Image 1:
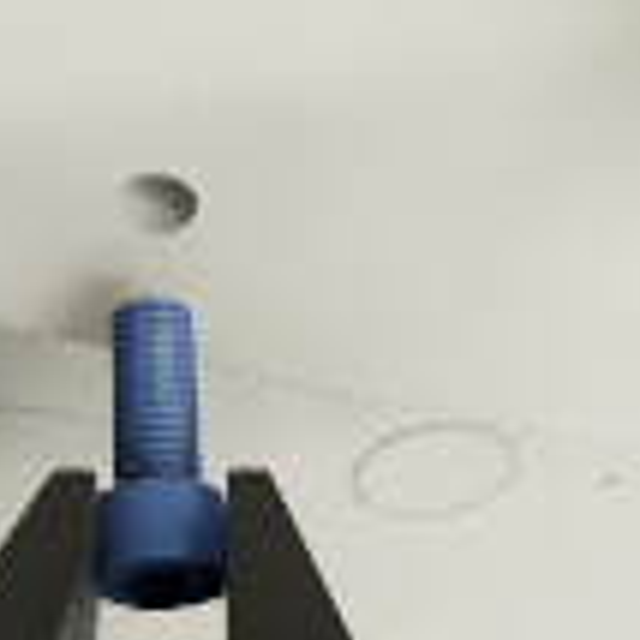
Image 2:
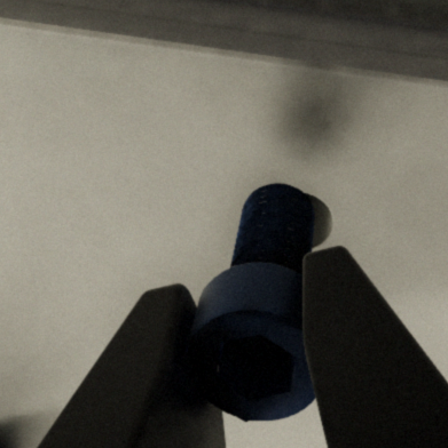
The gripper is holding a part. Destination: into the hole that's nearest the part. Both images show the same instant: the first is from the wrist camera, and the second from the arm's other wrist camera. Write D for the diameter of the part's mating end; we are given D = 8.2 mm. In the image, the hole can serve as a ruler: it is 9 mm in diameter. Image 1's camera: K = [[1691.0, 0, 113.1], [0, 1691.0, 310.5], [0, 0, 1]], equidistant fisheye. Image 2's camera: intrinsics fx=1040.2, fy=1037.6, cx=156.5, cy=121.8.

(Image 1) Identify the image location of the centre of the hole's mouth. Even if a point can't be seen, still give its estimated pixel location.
(150, 207)
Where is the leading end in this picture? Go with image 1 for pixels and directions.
(152, 318)
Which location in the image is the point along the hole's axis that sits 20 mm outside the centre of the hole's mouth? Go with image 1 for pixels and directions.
(159, 371)
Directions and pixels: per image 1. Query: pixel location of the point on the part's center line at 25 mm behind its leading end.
(160, 552)
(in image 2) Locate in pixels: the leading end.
(278, 212)
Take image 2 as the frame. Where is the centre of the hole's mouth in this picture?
(295, 222)
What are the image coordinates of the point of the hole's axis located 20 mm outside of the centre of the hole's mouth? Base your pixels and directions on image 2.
(288, 334)
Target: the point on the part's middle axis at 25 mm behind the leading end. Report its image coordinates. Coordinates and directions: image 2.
(258, 345)
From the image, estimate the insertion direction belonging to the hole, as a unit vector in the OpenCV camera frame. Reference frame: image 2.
[0.15, -0.53, 0.83]
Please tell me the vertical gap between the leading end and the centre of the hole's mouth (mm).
7.9 mm
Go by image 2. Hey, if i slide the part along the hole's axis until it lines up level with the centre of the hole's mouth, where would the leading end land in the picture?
(282, 173)
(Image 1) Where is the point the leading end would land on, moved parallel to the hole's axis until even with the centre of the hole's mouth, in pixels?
(148, 258)
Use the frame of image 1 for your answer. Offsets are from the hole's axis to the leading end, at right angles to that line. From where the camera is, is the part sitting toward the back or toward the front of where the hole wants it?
back
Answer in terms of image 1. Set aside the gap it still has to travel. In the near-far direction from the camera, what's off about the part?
It's too far from the camera.
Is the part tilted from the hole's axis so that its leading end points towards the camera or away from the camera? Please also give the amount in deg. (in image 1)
Towards, 7 degrees
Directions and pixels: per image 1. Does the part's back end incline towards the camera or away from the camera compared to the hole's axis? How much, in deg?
Away, 7 degrees
